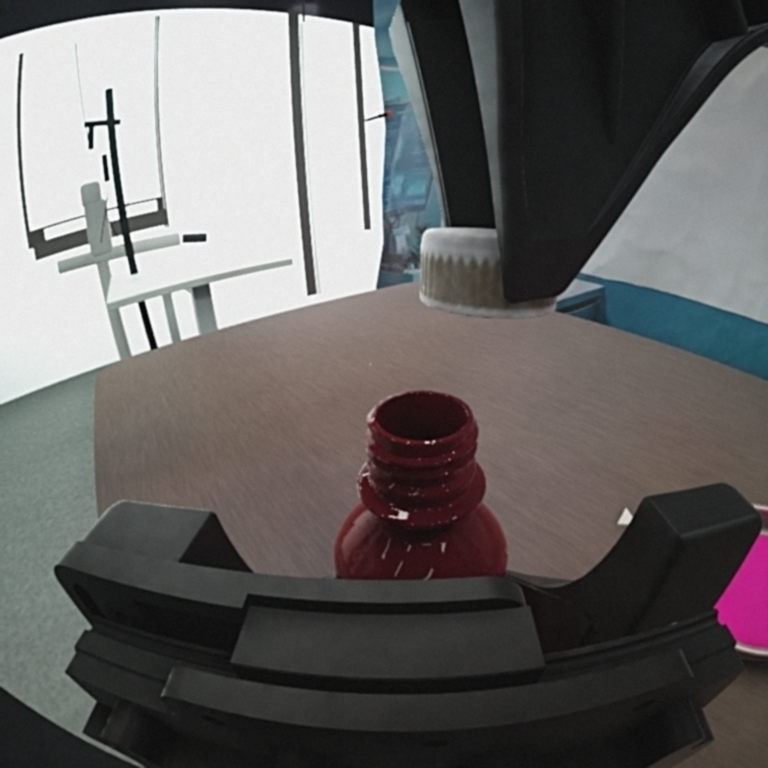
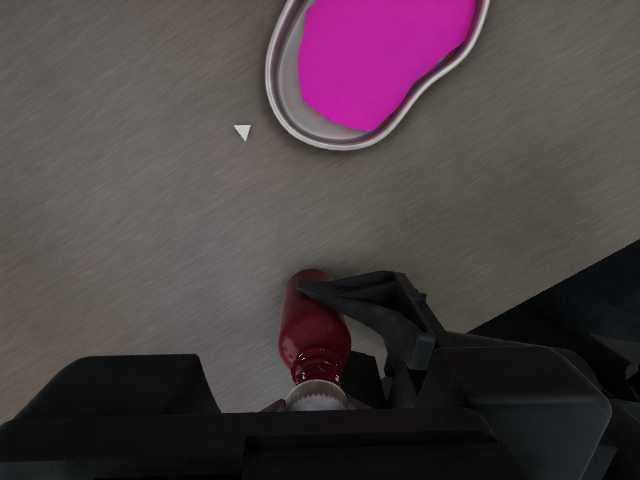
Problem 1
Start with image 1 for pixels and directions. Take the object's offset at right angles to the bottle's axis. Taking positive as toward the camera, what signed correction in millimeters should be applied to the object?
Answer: +7.1 mm

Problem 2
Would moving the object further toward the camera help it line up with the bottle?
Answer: Yes

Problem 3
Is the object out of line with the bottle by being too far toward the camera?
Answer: No

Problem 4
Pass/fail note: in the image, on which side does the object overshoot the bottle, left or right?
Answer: Right

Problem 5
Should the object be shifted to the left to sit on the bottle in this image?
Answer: Yes
